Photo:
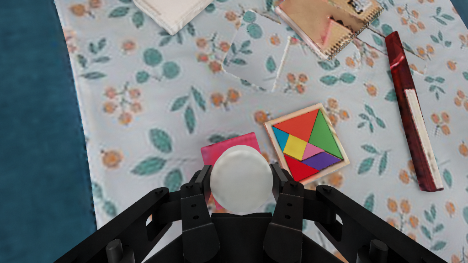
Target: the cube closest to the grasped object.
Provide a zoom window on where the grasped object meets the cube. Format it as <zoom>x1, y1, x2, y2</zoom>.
<zoom>160, 80, 320, 240</zoom>
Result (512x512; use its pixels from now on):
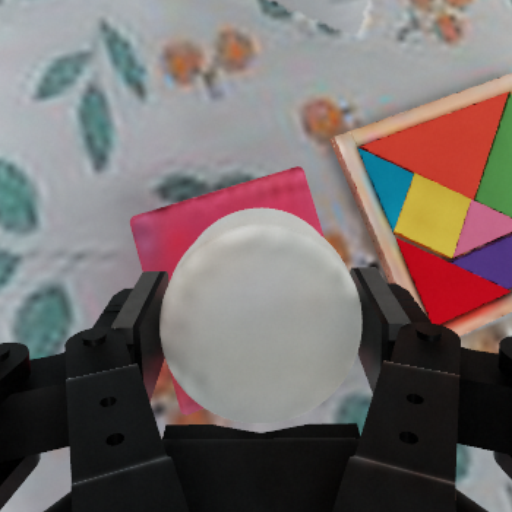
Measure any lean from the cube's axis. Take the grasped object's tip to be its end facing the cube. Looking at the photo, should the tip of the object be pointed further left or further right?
It should be pointed further left.
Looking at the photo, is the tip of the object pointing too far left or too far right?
It's pointing too far right.
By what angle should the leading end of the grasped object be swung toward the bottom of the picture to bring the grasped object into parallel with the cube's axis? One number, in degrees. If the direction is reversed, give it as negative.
+20
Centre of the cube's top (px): (246, 283)
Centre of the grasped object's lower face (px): (258, 286)
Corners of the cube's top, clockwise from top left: (126, 214), (302, 164), (363, 351), (181, 417)
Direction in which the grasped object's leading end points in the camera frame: [0.04, -0.16, 0.99]
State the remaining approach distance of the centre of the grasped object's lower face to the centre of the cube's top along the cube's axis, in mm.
Unclear from nearly end-on: roughly 11 to 31 mm. A look from the side would help.
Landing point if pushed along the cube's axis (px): (247, 283)
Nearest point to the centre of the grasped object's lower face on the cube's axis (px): (257, 285)
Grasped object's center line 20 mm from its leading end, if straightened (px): (271, 288)
